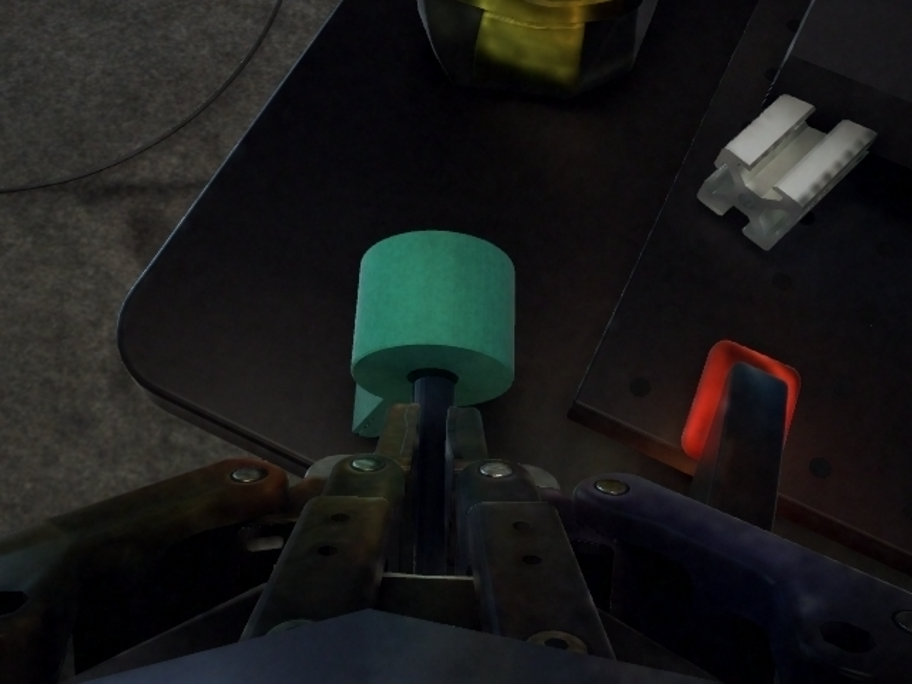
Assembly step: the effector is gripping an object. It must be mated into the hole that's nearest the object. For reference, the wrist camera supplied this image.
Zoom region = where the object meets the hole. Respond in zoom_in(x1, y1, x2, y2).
zoom_in(300, 360, 530, 590)
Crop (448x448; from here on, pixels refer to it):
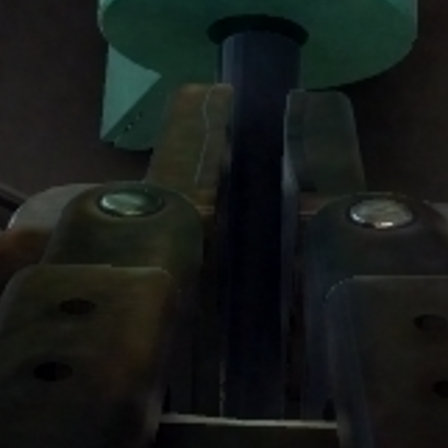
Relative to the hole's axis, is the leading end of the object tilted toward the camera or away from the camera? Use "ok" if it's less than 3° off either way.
Away
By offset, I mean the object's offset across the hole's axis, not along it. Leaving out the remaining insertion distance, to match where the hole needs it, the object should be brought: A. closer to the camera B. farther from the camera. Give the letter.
B
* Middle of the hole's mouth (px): [257, 34]
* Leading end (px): [259, 49]
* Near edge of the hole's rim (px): [258, 14]
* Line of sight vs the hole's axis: 67°
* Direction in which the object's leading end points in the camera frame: [0.02, -0.85, 0.52]
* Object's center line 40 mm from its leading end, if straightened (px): [242, 395]
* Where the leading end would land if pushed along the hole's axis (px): [260, 28]
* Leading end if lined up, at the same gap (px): [256, 56]
